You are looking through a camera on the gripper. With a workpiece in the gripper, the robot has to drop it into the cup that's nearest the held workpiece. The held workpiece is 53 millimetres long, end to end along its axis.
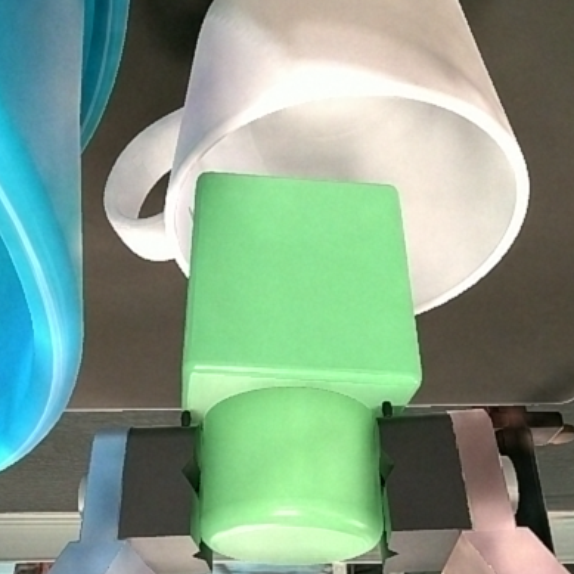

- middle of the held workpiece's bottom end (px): (285, 240)
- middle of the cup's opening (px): (338, 234)
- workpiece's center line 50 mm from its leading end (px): (289, 525)
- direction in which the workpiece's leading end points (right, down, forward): [0.03, -0.87, 0.49]
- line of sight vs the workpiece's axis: 50°
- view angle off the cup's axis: 51°
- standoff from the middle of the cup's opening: 3.2 mm
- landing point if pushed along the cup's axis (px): (285, 226)
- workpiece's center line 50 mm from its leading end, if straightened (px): (293, 527)
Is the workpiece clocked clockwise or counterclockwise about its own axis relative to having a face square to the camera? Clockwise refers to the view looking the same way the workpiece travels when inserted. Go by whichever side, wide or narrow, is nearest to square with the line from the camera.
clockwise
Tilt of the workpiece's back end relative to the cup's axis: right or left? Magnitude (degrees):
left, 1°
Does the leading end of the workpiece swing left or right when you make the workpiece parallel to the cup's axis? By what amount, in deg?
left, 1°
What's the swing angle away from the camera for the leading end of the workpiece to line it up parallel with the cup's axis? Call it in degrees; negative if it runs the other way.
-1
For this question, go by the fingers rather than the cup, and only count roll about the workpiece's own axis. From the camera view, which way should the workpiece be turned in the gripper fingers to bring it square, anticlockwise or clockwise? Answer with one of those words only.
anticlockwise
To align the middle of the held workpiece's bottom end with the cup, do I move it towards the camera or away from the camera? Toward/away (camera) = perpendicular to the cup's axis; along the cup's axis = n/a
away
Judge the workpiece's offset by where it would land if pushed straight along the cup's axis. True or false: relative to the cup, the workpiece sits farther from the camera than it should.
False
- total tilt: 1°
